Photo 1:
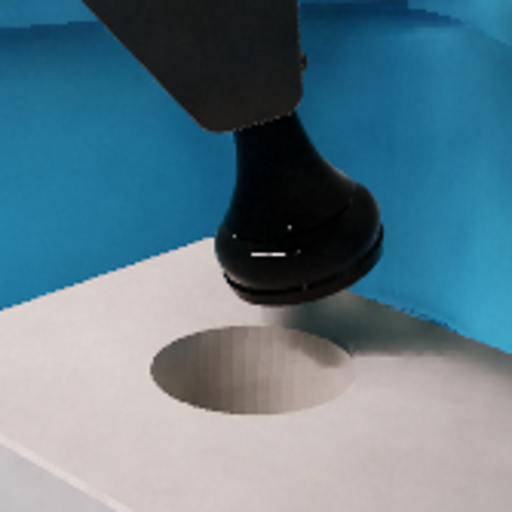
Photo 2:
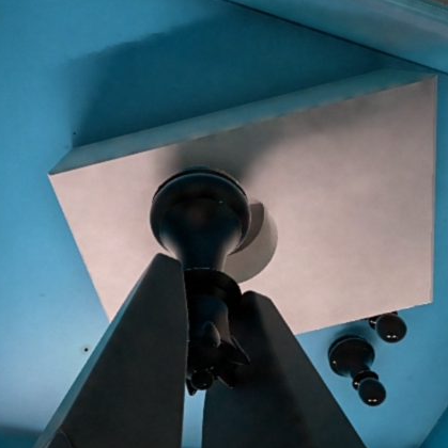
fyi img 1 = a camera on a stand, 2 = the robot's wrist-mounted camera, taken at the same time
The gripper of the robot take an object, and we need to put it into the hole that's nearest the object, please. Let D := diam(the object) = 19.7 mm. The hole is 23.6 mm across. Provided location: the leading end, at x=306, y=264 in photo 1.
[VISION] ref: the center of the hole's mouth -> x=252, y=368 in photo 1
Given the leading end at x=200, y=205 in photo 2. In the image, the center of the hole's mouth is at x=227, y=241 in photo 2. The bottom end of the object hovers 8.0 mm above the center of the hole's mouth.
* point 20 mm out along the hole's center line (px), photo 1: x=255, y=204
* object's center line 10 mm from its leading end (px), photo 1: x=284, y=192
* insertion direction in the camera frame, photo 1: [0.03, 0.88, 0.48]
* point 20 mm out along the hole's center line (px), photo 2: x=240, y=282
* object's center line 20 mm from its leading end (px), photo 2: x=200, y=275
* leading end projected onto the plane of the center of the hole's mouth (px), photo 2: x=197, y=194
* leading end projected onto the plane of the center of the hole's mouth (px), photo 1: x=304, y=325
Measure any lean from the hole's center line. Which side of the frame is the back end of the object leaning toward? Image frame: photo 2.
Left
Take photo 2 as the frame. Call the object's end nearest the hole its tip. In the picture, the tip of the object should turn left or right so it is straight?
left
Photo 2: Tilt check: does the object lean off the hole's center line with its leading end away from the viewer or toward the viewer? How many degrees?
16° toward
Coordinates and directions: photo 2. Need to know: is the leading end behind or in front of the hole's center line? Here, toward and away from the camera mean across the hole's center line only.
in front
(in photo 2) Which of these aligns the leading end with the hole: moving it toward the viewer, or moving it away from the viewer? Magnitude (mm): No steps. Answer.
12.8 mm away
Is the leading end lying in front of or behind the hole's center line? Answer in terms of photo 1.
behind
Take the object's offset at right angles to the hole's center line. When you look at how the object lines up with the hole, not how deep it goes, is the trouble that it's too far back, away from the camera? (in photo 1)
Yes
